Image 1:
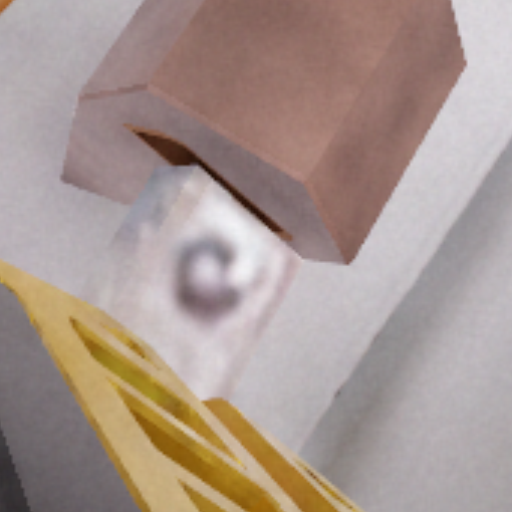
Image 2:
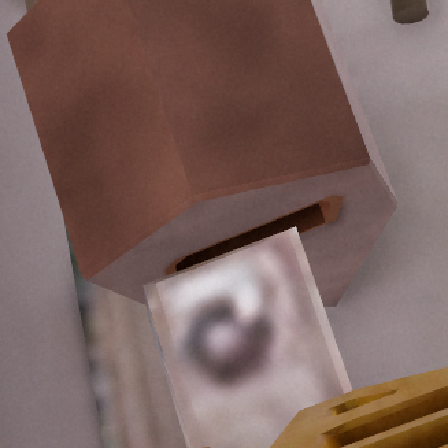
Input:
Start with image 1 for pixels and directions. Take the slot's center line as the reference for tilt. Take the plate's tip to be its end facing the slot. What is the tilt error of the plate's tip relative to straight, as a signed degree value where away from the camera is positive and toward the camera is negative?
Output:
+3.8°
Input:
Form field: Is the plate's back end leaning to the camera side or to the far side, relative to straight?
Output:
The back end leans 3.8° to the camera side.
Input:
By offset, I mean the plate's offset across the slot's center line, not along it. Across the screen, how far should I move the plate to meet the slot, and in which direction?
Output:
3.7 mm to the left
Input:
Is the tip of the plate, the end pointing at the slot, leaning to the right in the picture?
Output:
No
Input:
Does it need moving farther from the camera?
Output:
Yes.
